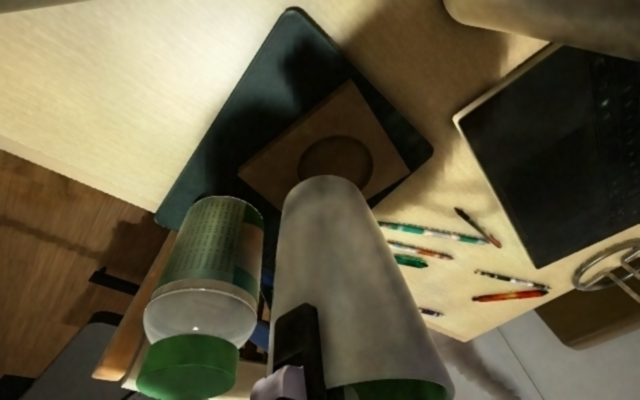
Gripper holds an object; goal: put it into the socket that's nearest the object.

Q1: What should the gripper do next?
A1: Shift the object 18.9 mm right and 12.0 mm to the near side. Then guide it straight in.
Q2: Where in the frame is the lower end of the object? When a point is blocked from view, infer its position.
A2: [323, 207]
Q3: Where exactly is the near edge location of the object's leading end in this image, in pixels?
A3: [314, 175]
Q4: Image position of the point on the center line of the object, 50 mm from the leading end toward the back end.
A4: [331, 248]
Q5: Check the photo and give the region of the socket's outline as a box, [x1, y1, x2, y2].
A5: [296, 135, 373, 202]
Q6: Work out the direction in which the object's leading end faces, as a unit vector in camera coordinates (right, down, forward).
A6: [-0.10, -0.60, 0.80]
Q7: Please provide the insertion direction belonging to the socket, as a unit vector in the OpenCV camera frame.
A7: [-0.11, -0.61, 0.79]
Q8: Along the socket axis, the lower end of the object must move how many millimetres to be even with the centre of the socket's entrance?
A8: 34.1 mm
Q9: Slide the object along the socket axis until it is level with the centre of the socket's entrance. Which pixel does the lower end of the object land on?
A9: [319, 186]
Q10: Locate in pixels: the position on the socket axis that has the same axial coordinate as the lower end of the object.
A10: [341, 192]
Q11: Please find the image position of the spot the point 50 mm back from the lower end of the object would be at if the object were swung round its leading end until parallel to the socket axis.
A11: [331, 248]
